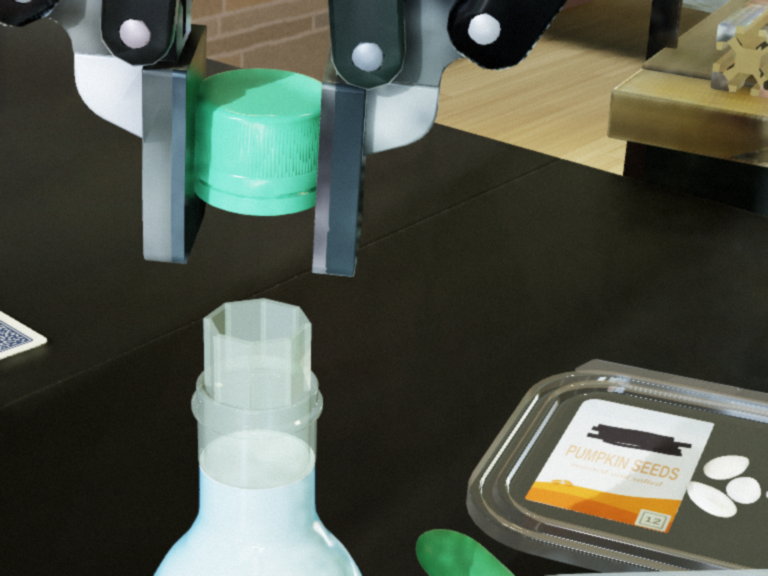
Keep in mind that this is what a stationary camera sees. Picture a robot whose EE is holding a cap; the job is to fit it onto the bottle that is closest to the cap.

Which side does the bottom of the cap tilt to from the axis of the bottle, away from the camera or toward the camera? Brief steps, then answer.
If it were straight, the cap would be seen about 69° from end-on
It's seen about 65° from end-on
Its top leans 69 - 65 = 4° toward the camera, so its bottom points away from the camera
Answer: away
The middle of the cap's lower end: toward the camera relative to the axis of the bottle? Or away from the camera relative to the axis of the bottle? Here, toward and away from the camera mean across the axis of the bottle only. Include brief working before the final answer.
Bottom at (261, 186), bottle at (257, 321)
Gap along the axis ≈ 29.4 mm
Pushed straight on, it lands at (261, 330)
Its miss has a component of 9.5 px toward the camera
Scale that way ≈ 2.3 px/mm
Offset = 9.5 / 2.3 = 4.1 mm
Answer: toward
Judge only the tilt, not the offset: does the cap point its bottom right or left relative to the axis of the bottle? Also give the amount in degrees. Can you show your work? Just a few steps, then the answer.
Bottom at (261, 186)
10 mm back along its center line: (262, 135)
If it were straight, that would be at (261, 133)
The difference has a component of 1.5 px right
At about 5.59 px/mm, that's 1.5 / 5.59 = 0.3 mm
Its top leans asin(0.3 / 10) = 2° that way, so its bottom points left
Answer: 2° left
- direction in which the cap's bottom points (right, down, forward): [-0.07, 0.87, 0.48]
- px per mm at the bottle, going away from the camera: 2.3
